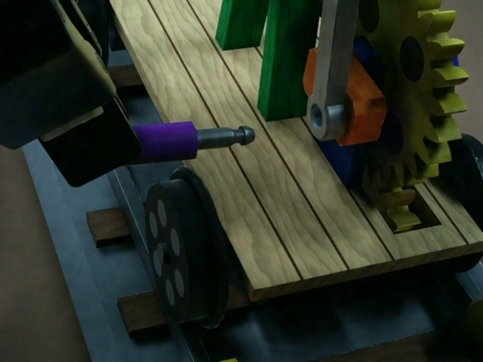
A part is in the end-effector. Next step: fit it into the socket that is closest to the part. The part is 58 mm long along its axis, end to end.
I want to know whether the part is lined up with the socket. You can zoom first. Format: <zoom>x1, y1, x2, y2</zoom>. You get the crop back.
<zoom>130, 10, 350, 230</zoom>
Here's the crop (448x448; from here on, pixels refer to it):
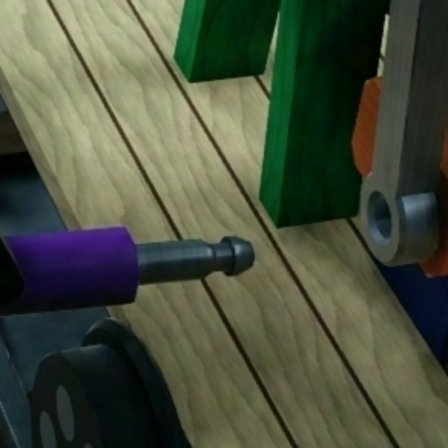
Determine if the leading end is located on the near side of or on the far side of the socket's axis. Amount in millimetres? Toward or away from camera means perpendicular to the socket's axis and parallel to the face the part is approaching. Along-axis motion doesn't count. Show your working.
Leading end at (249, 254), socket at (379, 217)
Gap along the axis ≈ 20.9 mm
Pushed straight in, it lands at (375, 233)
Its miss has a component of 6.2 px to the far side
Scale that way ≈ 2.77 px/mm
Offset = 6.2 / 2.77 = 2.2 mm
Answer: far side, 2.2 mm
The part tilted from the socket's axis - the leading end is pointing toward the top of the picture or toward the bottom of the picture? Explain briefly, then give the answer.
Leading end at (249, 254)
30 mm back along its center line: (58, 272)
If it were straight, that would be at (56, 286)
The difference has a component of 14.3 px toward the top of the picture
At about 7.02 px/mm, that's 14.3 / 7.02 = 2.0 mm
Its tail end leans asin(2.0 / 30) = 4° that way, so its leading end points toward the bottom of the picture
Answer: down
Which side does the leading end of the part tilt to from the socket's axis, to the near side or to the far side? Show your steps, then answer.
If it were straight, the part would be seen about 69° from end-on
It's seen about 65° from end-on
Its tail end leans 69 - 65 = 4° to the near side, so its leading end points to the far side
Answer: far side
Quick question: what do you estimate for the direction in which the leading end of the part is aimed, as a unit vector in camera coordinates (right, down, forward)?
[0.91, -0.10, 0.40]
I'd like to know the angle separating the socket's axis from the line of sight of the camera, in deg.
65°
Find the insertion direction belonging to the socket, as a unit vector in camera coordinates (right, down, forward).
[0.93, -0.17, 0.34]
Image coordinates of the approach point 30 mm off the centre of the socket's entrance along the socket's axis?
(194, 248)
